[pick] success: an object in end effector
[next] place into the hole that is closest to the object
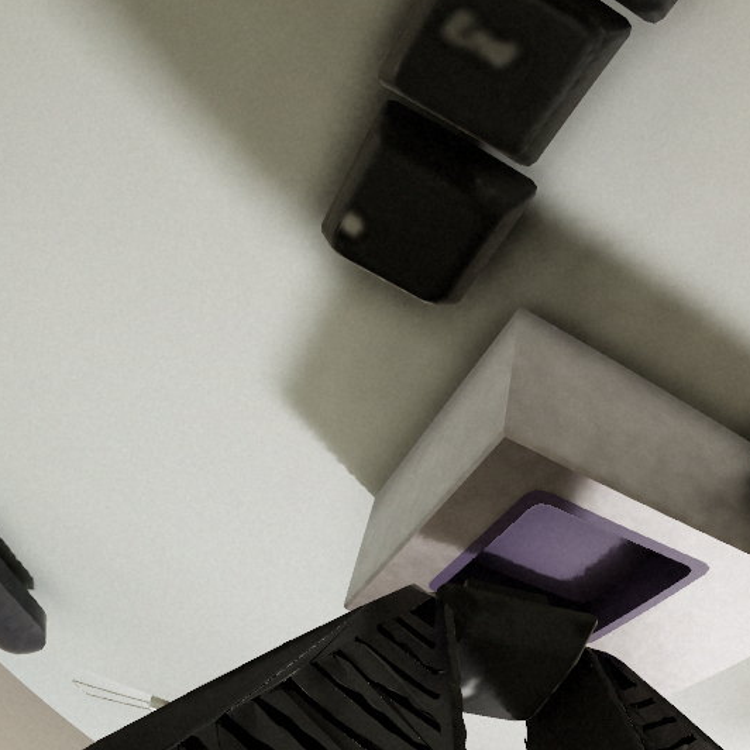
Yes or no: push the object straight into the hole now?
No. Swing the object's rear end 7 degrees to the left and 12 degrees away from the viewer, pivoting on its leading end. Twist it 11 degrees clockwise, as seen from its rear end. Shift the object 8.3 mm to the right and 2.2 mm away from the viewer. Then guide it straight in.

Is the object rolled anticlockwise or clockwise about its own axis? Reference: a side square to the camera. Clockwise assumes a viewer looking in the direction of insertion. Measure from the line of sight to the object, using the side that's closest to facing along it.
clockwise

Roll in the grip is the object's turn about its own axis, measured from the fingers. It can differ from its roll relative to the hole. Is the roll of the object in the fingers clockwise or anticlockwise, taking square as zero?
anticlockwise
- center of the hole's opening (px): (564,581)
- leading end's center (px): (493,614)
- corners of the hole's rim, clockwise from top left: (440,587), (538,499), (696,569), (583,639)
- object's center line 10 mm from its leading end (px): (495,682)
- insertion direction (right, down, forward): [0.09, -0.63, 0.77]
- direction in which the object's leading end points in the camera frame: [-0.04, -0.46, 0.89]
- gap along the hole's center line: 6.8 mm
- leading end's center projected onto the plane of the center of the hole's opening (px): (499,567)
